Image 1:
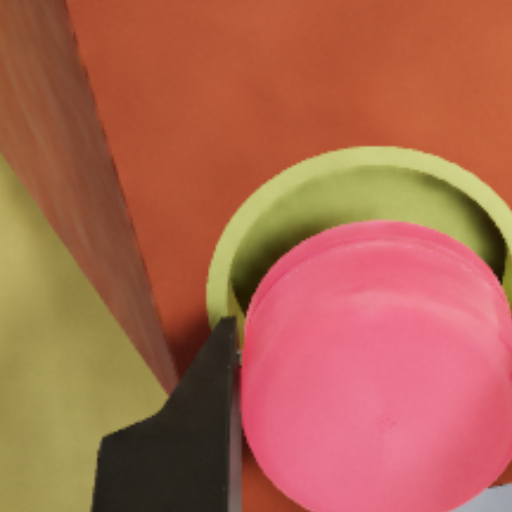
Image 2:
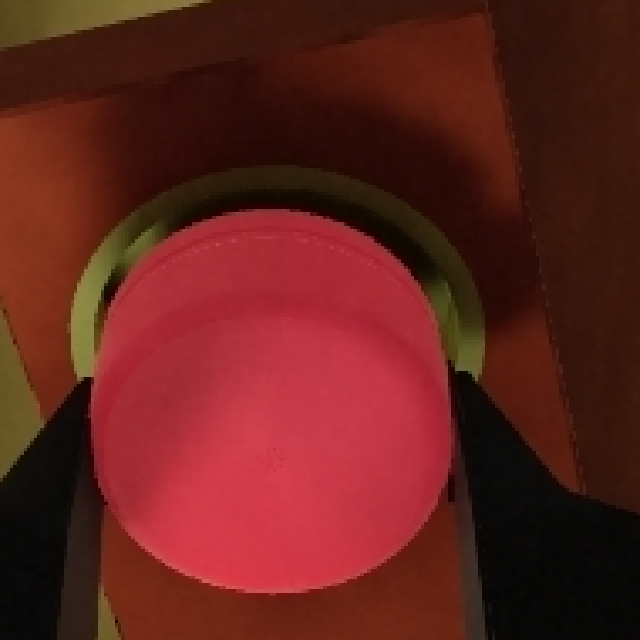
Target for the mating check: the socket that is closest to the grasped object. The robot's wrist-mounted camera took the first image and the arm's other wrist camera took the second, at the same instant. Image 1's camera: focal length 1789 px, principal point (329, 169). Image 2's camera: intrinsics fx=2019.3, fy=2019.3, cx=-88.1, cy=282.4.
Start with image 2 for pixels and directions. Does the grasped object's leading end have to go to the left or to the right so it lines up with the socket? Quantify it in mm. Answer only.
0.5 mm right
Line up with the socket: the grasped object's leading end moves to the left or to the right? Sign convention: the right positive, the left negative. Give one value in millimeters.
0.5
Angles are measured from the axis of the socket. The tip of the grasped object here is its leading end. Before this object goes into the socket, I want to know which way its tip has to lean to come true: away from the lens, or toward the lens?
Toward the lens
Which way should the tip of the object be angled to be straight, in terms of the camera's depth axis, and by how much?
Toward the camera, 4°
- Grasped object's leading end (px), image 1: (378, 334)
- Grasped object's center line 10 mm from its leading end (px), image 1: (382, 382)
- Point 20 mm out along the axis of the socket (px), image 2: (271, 469)
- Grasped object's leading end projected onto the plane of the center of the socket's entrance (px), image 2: (268, 325)
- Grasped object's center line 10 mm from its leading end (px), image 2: (267, 412)
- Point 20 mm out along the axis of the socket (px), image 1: (382, 381)
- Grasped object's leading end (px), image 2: (268, 356)
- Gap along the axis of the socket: 5.3 mm
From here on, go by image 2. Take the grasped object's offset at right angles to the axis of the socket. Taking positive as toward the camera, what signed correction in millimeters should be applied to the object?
-2.2 mm
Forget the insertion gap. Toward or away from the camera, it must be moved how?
Away from the camera
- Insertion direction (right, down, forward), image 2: [0.16, -0.54, 0.83]
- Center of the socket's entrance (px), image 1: (372, 297)
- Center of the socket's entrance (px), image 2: (273, 343)
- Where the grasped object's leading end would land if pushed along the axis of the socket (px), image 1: (375, 313)
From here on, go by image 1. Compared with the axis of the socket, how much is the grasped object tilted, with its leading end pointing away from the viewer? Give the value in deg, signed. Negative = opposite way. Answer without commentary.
-4
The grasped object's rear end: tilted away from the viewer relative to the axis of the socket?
Yes
